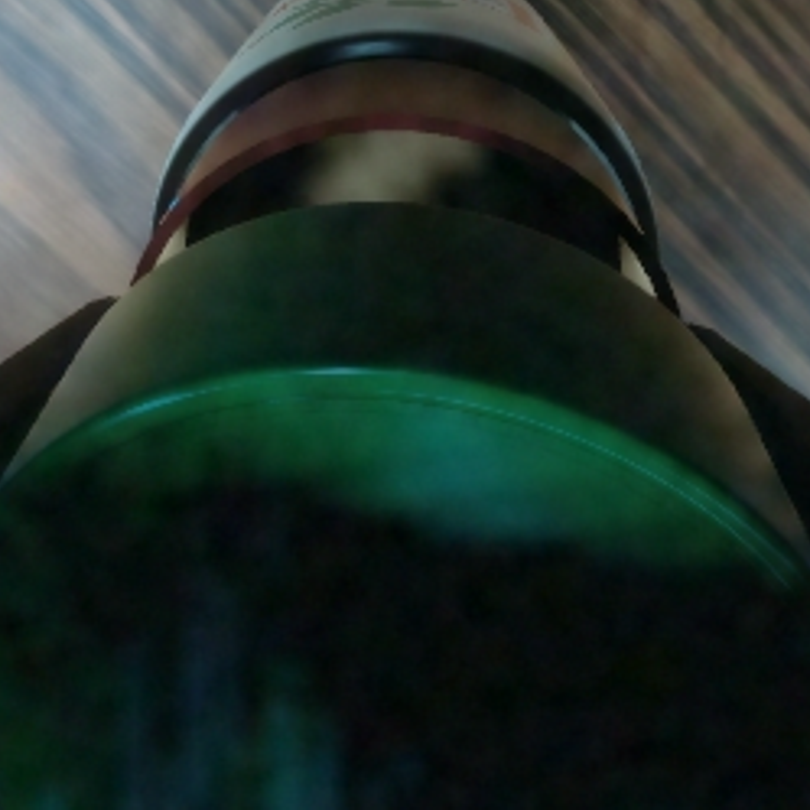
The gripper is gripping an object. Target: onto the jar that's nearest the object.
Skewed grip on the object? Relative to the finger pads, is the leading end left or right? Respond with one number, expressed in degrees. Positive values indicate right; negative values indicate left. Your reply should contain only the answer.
3

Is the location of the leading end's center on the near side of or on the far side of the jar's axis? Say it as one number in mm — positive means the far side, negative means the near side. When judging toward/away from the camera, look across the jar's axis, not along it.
7.4

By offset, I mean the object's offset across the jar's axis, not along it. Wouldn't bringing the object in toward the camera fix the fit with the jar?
Yes

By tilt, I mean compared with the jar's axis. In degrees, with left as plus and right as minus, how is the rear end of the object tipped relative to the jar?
+2°

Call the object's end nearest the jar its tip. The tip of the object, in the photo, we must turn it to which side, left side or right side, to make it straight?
left
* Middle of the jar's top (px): (395,379)
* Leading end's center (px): (392,527)
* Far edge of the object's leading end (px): (385,785)
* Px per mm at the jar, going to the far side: 8.2
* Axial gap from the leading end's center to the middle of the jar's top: 11.1 mm
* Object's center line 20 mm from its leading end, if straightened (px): (386,768)
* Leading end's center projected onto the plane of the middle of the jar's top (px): (394,439)
